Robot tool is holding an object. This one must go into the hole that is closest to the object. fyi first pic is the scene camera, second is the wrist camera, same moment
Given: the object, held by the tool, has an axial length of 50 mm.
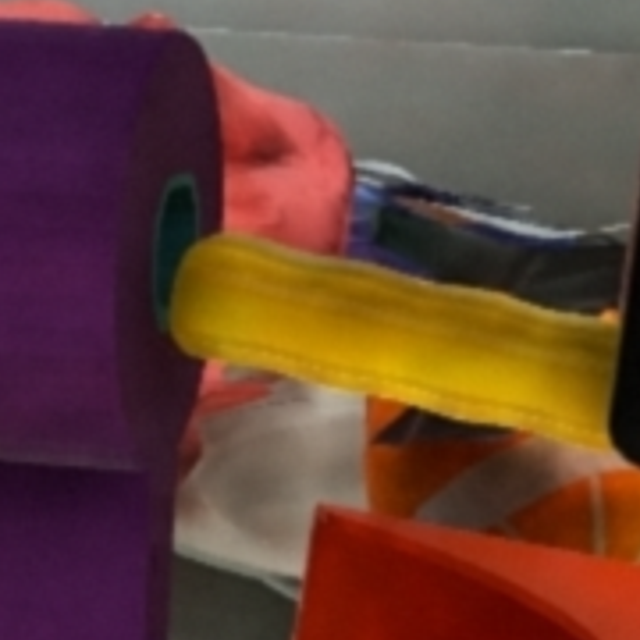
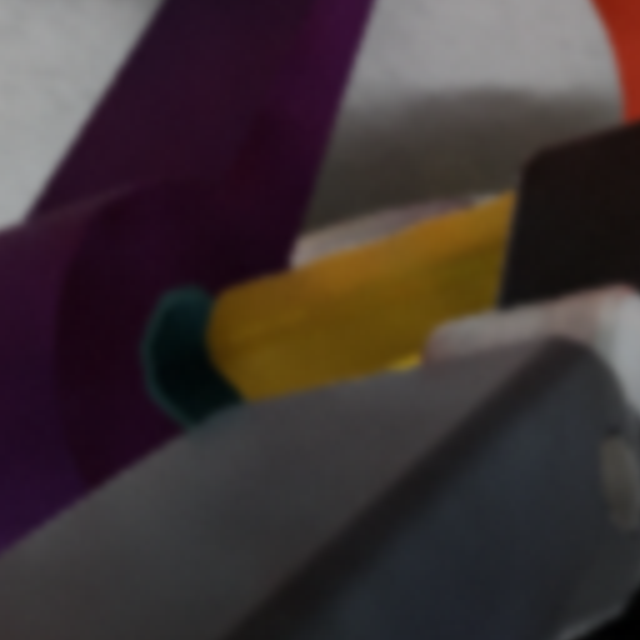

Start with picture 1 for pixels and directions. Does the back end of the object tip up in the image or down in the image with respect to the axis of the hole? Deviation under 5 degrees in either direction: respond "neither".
down

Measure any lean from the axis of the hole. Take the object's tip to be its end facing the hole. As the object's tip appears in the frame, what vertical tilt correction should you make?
Tip tilted down

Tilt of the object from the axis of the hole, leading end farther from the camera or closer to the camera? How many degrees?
farther, 2 degrees

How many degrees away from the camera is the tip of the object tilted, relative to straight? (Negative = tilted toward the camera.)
2°

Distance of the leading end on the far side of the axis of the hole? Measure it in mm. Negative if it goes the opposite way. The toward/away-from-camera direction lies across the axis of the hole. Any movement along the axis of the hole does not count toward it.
-1.8

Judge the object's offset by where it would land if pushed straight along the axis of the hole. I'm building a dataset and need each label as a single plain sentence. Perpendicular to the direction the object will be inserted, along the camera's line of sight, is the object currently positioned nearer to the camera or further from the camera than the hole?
It is positioned nearer to the camera.

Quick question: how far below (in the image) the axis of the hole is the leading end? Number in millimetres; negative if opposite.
3.0

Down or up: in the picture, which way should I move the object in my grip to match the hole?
up
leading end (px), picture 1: (186, 285)
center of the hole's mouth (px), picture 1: (177, 250)
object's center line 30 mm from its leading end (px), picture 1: (517, 364)
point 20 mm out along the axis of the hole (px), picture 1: (399, 266)
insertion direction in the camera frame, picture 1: [-1.00, -0.07, 0.04]
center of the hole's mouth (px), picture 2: (201, 364)
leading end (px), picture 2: (234, 352)
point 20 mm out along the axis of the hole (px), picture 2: (352, 327)
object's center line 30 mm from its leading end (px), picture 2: (483, 269)
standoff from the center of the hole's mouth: 1.5 mm
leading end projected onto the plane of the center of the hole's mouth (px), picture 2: (223, 354)
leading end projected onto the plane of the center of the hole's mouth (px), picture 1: (169, 284)
